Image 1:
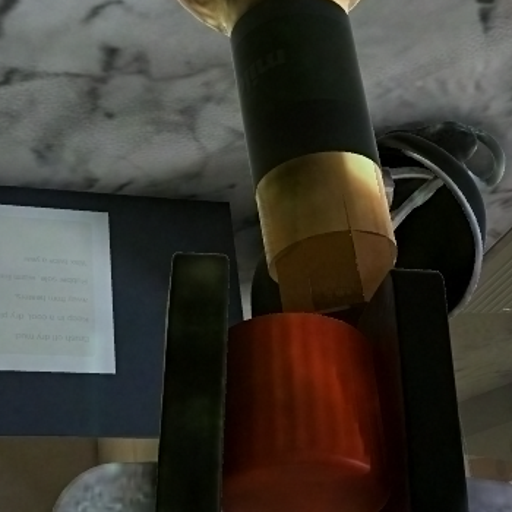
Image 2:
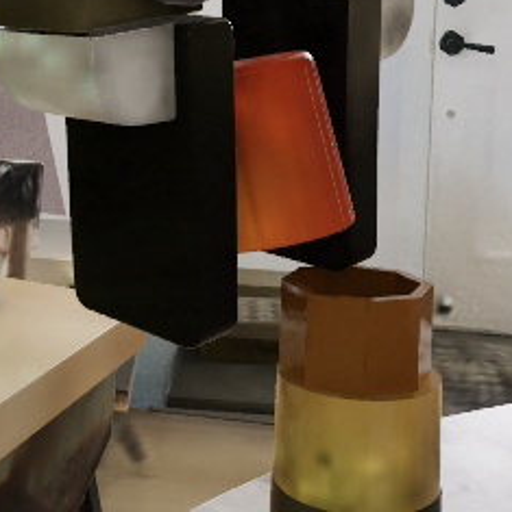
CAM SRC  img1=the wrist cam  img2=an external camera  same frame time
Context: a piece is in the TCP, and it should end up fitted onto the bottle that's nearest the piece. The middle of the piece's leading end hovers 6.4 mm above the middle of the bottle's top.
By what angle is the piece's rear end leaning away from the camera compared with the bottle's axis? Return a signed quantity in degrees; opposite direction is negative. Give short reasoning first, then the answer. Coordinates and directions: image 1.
If it were straight, the piece would be seen about 70° from end-on
It's seen about 59° from end-on
Its rear end leans 70 - 59 = 11° closer to the camera, so its leading end points farther from the camera
Final answer: -11
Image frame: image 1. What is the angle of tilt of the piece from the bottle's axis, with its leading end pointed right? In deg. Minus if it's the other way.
4
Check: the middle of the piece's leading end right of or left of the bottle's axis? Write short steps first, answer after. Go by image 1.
Leading end at (289, 356), bottle at (346, 328)
Gap along the axis ≈ 6.4 mm
Pushed straight on, it lands at (282, 314)
Its miss has a component of 60.3 px left
Scale that way ≈ 6.87 px/mm
Offset = 60.3 / 6.87 = 8.8 mm
Final answer: left
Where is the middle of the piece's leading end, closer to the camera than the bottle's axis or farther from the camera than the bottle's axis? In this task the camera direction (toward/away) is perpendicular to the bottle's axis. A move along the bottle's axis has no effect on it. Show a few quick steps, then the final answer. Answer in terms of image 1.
Image 1: leading end at (289, 356), bottle at (346, 328)
Image 2: leading end at (260, 233), bottle at (356, 281)
Let g be the gap along the axis, d the offset away from image 1's camera, and s the offset to the right in image 1
s ≈ -8.8 mm
In image 1 it looks 2.5 mm out along the axis: 0.93 g + 0.36 d + 0.01 s = 2.5
In image 2 it looks -11.8 mm across the axis (right is positive): 0.94 d + 0.35 s = -11.8
Solving: g = 6.4 mm, d = -9.3 mm
Final answer: closer
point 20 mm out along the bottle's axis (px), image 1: (371, 461)
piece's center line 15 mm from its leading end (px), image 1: (297, 458)
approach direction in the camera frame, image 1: [-0.12, -0.86, 0.50]
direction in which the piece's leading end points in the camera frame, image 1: [-0.03, -0.76, 0.65]
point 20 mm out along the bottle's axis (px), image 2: (361, 124)
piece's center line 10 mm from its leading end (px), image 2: (246, 153)
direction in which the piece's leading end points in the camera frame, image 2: [0.17, 0.99, 0.02]
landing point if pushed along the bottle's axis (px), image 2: (259, 284)
